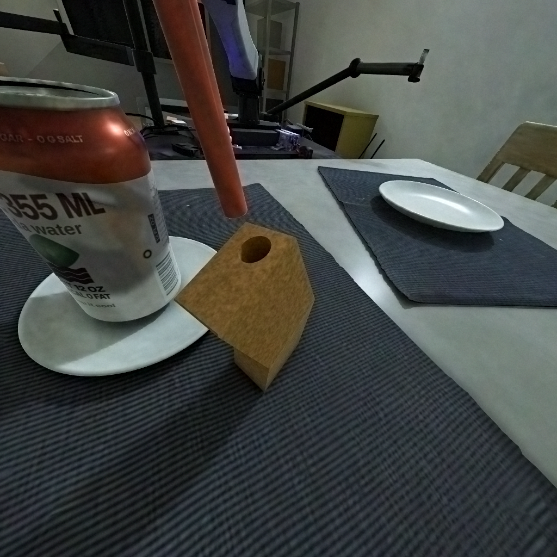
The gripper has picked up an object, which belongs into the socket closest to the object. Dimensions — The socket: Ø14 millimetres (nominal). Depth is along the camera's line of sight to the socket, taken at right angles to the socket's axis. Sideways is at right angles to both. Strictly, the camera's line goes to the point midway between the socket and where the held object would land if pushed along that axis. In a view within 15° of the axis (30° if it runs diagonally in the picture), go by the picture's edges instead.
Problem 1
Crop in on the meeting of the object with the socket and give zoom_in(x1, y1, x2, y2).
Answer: zoom_in(120, 120, 290, 290)
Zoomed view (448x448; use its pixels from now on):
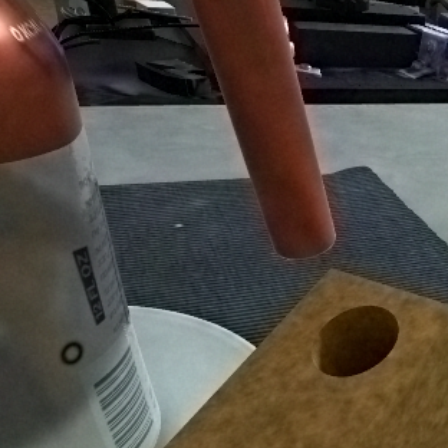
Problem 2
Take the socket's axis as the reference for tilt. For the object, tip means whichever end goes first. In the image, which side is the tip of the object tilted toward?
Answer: Left
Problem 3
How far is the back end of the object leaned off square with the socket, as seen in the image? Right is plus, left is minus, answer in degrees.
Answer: 13°
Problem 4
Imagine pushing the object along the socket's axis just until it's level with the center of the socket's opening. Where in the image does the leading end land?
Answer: [351, 326]
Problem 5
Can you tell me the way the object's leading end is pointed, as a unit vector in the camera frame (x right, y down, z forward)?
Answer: [0.12, 0.71, 0.70]
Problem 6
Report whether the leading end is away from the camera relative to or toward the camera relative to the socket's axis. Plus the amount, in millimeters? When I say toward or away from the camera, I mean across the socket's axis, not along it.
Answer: Away, 3.0 mm
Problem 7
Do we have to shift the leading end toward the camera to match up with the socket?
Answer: Yes
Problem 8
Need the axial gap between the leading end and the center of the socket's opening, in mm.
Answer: 15.8 mm
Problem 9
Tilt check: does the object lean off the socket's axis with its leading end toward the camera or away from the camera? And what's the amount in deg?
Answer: Toward, 6 degrees
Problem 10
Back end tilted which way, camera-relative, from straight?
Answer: Away from the camera.
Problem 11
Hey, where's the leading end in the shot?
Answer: [305, 245]
